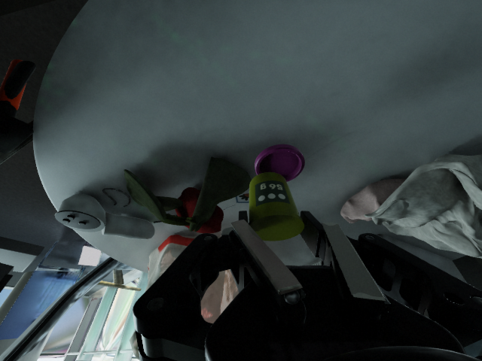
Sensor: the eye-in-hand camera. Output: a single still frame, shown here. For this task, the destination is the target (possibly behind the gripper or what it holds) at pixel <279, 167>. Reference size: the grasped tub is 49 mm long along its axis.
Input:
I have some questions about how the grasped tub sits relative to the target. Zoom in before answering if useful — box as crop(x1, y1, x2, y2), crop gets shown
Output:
crop(200, 120, 340, 260)
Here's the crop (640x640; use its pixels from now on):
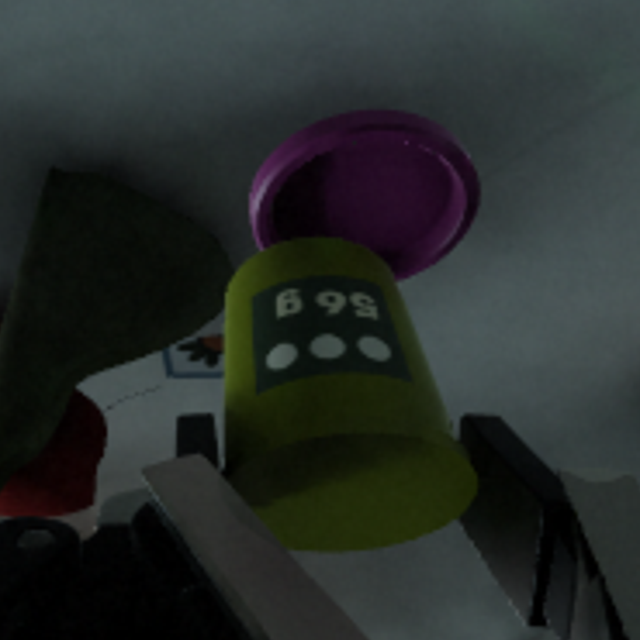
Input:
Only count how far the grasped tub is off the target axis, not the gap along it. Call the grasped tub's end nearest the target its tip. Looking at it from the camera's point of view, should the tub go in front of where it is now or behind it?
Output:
front
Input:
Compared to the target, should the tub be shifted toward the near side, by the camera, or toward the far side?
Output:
Toward the near side, 7.0 mm.
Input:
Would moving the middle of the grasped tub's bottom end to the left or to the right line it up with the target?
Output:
Right
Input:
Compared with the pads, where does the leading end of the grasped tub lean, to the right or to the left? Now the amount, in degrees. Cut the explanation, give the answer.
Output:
0 degrees
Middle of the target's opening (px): (365, 217)
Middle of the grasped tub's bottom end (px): (309, 292)
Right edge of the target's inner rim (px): (464, 199)
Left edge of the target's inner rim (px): (269, 234)
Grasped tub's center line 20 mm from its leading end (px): (319, 367)
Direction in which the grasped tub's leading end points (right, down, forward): [0.00, -0.75, 0.66]
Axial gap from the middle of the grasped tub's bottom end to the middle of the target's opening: 13.1 mm
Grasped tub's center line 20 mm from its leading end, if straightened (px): (319, 366)
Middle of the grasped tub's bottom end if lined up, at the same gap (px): (374, 260)
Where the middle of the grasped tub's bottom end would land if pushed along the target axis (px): (303, 250)
